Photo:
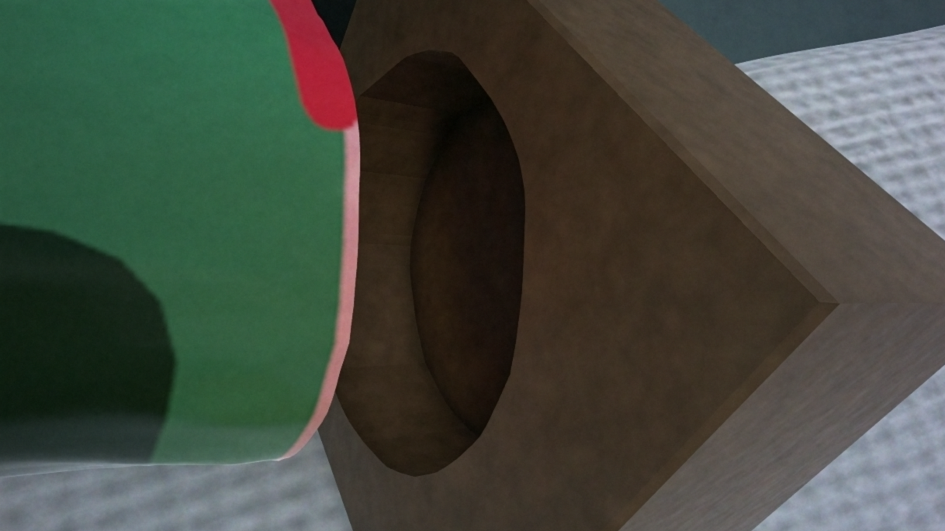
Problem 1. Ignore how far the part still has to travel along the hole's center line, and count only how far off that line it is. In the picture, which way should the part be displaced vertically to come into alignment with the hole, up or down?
Down
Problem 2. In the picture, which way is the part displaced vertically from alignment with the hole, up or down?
Up
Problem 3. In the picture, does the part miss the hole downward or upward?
It misses upward in the picture.
